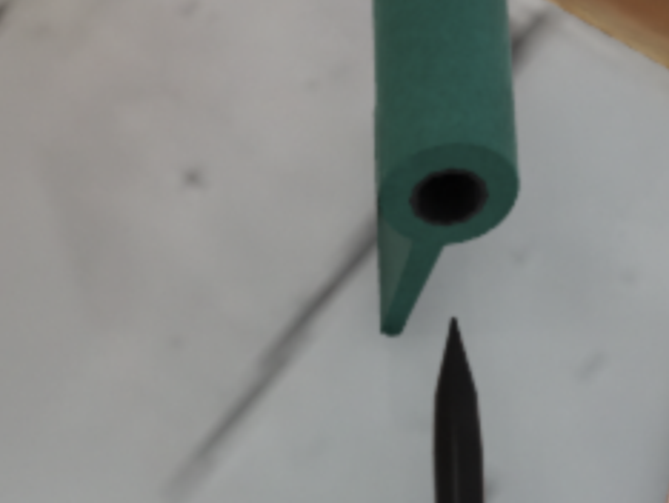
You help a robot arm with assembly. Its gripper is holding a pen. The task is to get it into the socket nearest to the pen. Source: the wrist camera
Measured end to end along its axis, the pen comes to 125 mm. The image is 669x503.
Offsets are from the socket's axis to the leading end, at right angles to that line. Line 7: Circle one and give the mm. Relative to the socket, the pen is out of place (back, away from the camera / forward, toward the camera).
Back, away from the camera, 1.7 mm
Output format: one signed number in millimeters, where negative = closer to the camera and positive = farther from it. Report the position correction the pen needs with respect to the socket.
-1.7
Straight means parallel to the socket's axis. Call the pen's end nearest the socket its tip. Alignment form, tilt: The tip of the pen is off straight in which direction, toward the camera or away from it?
The tip is off straight by 9° toward the camera.
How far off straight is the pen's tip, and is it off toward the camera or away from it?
9°, toward the camera
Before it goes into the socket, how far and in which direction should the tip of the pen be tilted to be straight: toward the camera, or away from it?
9° away from the camera
